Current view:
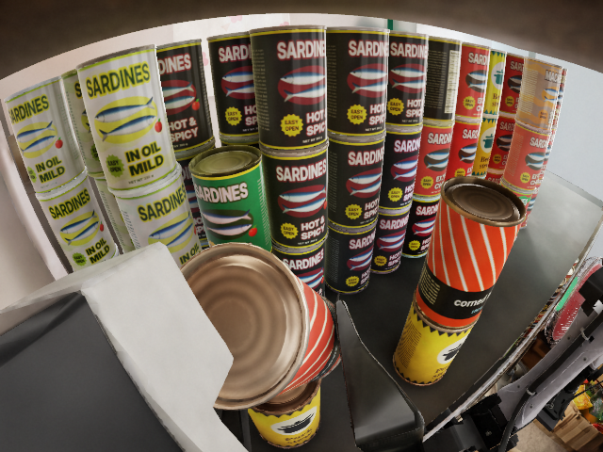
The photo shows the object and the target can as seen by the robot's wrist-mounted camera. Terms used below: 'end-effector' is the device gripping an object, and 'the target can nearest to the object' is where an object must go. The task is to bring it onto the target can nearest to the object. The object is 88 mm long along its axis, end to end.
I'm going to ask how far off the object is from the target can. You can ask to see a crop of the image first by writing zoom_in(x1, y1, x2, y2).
zoom_in(140, 82, 510, 452)
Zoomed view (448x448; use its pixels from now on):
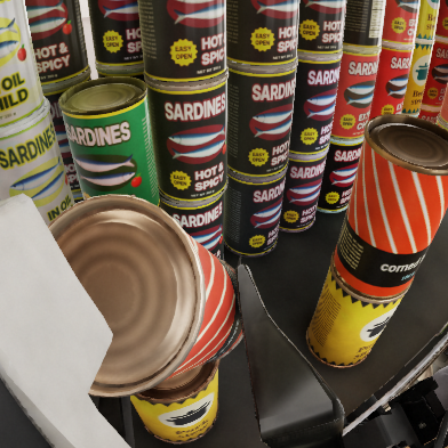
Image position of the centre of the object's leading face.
(193, 308)
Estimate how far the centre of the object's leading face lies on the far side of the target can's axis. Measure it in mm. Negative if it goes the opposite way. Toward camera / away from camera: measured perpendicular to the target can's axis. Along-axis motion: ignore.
10.7
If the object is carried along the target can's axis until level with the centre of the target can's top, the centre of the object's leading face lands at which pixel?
(195, 329)
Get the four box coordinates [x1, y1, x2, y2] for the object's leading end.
[141, 254, 250, 364]
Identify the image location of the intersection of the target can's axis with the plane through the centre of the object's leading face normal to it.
(160, 332)
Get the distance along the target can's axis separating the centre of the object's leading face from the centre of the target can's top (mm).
19.1 mm
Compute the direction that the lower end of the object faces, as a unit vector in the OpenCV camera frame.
[0.27, 0.38, 0.89]
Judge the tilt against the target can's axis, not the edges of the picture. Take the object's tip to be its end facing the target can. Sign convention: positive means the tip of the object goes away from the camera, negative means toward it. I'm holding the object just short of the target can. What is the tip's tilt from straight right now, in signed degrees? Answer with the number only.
30
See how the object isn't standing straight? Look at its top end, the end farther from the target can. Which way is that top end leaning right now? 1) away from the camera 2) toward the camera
2
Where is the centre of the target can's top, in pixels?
(164, 352)
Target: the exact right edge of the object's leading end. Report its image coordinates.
(250, 298)
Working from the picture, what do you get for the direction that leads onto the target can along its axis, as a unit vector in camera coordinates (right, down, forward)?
[0.04, 0.82, 0.57]
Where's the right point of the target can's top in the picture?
(219, 344)
